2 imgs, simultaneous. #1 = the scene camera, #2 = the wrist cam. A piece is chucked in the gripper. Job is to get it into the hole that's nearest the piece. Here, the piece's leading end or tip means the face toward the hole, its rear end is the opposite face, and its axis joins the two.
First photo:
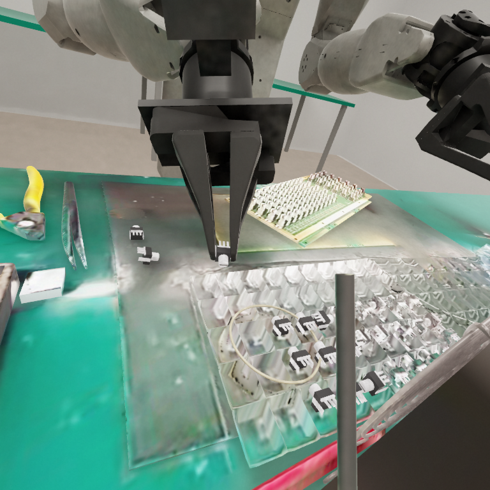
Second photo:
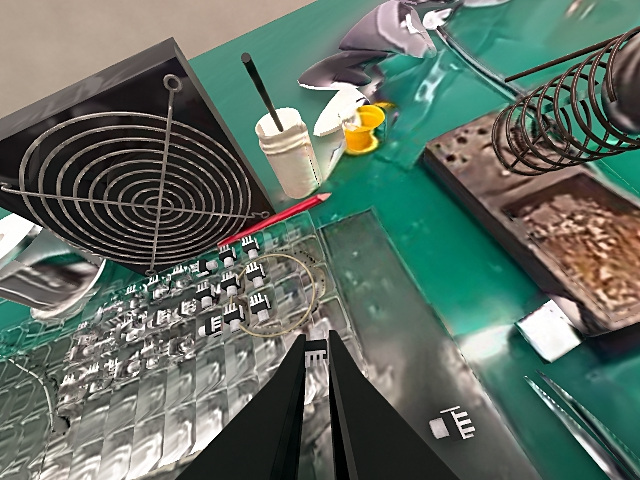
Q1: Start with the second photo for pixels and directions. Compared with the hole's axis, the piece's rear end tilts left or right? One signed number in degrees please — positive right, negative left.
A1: 1.4
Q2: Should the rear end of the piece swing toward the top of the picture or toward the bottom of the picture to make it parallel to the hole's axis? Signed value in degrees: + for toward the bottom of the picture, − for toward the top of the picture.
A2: 12.7
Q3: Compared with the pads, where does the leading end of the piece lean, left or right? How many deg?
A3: right, 12.6°
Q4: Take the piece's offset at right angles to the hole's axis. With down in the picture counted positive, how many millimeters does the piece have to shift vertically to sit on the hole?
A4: -1 mm
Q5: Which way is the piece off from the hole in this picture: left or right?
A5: left
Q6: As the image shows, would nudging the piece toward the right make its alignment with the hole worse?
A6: No
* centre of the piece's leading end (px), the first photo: (221, 259)
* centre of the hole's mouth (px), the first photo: (206, 286)
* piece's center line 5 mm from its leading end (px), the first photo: (223, 254)
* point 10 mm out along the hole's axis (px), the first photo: (208, 276)
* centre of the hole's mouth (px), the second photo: (342, 358)
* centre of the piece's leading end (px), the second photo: (319, 354)
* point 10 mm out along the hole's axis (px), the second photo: (339, 355)
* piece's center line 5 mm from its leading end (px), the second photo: (317, 349)
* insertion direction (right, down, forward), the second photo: [0.24, 0.52, 0.82]
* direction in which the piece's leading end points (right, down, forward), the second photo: [0.21, 0.70, 0.68]
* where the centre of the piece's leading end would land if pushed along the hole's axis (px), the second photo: (331, 360)
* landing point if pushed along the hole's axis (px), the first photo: (215, 286)
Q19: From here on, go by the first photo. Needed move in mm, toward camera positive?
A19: 2 mm
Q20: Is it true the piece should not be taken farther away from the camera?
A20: Yes
